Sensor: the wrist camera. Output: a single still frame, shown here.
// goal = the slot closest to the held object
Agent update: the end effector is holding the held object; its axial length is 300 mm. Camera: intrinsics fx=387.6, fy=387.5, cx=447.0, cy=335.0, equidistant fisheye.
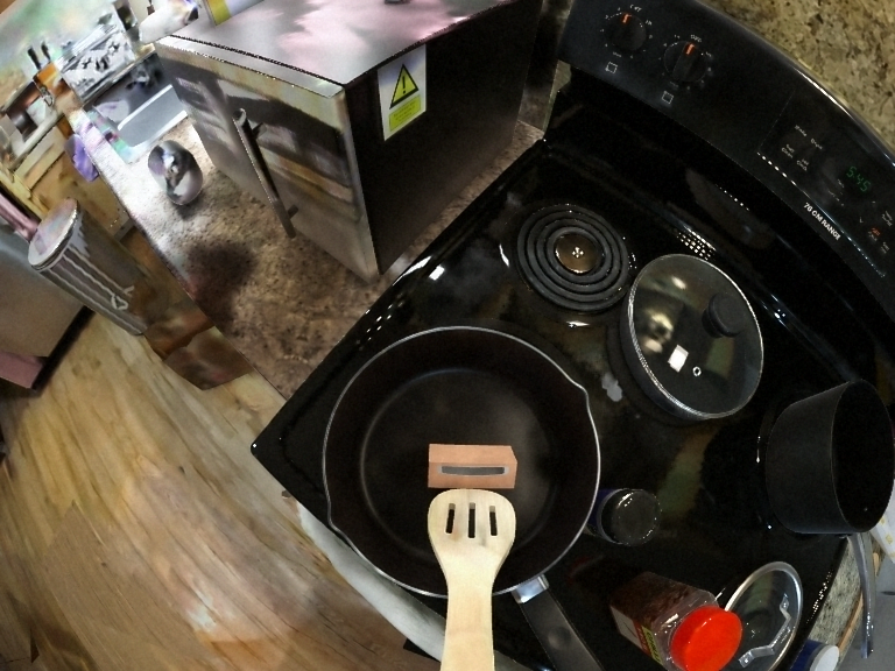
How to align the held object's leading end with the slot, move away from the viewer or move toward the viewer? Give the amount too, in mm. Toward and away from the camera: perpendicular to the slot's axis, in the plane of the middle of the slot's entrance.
17.4 mm toward
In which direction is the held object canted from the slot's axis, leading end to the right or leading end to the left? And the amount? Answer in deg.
4° right
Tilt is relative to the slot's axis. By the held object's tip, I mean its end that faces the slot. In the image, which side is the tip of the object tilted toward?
Right
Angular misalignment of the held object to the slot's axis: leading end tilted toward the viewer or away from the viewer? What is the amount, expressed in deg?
6° away
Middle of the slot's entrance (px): (473, 471)
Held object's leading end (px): (472, 491)
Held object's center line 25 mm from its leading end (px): (472, 507)
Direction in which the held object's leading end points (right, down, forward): [0.07, -0.06, 1.00]
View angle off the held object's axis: 27°
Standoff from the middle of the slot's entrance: 1.0 mm
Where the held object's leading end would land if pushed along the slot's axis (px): (472, 491)
